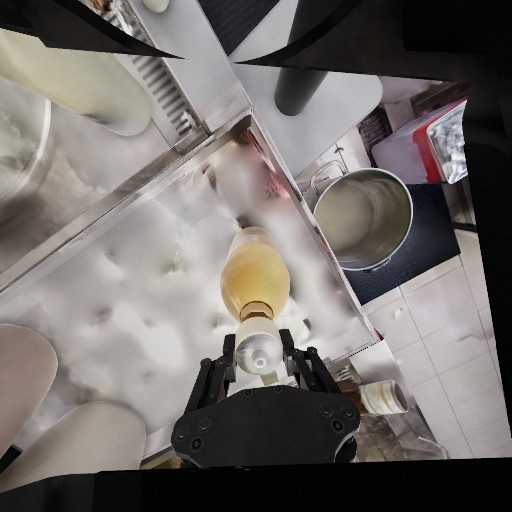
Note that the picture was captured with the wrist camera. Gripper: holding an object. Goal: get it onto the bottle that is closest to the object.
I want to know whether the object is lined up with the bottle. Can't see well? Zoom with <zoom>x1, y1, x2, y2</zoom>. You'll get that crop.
<zoom>210, 280, 310, 380</zoom>
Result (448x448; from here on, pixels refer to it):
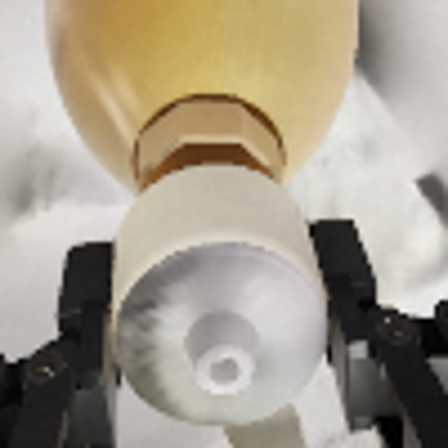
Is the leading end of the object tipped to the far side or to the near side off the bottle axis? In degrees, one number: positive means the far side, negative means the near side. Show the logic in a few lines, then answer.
Leading end at [213, 249]
30 mm back along its center line: [223, 365]
If it were straight, that would be at [222, 379]
The difference has a component of 13.3 px to the near side
At about 5.11 px/mm, that's 13.3 / 5.11 = 2.6 mm
Its back end leans asin(2.6 / 30) = 5° that way, so its leading end points to the far side
=> 5
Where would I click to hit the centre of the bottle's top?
[209, 199]
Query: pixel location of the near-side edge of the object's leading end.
[206, 160]
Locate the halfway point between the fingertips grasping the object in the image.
[213, 257]
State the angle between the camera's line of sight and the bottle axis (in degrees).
36
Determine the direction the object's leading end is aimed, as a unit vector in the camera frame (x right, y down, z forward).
[-0.04, -0.21, 0.98]
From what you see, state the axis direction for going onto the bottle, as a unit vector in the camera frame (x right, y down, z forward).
[-0.04, -0.29, 0.96]
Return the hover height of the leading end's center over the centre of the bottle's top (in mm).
12.5
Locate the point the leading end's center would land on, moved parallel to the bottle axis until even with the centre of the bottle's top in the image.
[210, 208]
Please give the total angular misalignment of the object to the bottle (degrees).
5
